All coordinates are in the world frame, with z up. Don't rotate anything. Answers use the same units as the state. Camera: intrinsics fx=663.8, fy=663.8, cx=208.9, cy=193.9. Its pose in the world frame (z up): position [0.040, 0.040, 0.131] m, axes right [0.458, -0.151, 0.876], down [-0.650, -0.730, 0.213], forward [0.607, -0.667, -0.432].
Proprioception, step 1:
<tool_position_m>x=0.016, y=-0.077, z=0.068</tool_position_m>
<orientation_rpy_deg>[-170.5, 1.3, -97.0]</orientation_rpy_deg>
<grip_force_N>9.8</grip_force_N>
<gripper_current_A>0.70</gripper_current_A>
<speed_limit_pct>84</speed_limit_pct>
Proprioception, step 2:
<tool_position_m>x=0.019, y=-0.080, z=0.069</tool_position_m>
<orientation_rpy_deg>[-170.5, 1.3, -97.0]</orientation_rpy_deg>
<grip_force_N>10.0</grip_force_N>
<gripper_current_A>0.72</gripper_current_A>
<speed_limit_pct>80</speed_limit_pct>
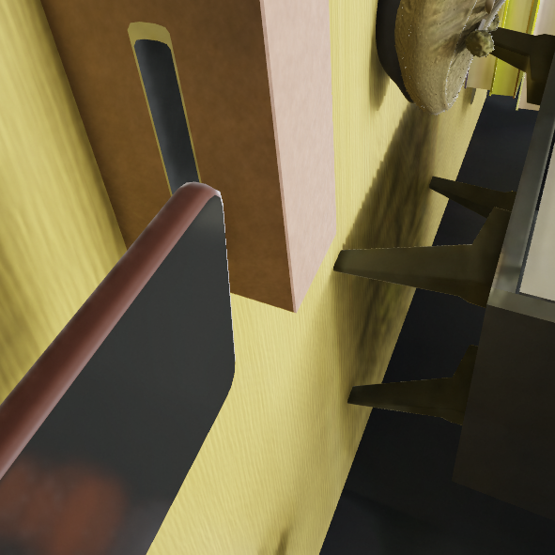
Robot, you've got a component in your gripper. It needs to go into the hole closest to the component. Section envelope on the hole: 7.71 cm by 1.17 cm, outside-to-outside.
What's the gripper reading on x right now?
0.019
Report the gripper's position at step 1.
x=0.016, y=-0.077, z=0.068
